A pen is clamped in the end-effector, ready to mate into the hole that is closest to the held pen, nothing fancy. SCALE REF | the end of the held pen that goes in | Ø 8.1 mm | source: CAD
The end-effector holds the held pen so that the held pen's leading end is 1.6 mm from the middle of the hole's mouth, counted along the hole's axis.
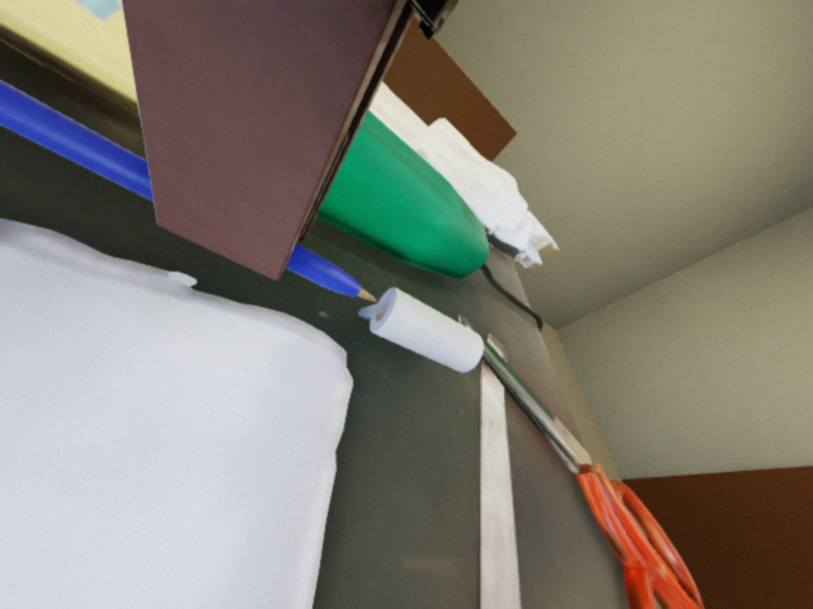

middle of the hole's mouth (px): [382, 309]
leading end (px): [377, 301]
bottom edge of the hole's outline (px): [376, 321]
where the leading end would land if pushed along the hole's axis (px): [381, 303]
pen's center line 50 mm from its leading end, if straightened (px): [218, 219]
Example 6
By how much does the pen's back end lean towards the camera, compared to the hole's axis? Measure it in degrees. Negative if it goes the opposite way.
0
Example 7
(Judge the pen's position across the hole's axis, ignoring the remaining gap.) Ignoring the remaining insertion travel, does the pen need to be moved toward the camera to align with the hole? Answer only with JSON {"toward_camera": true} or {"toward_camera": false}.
{"toward_camera": true}
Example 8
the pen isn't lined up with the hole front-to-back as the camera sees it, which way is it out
back, away from the camera
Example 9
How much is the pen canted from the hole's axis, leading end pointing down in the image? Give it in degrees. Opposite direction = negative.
1
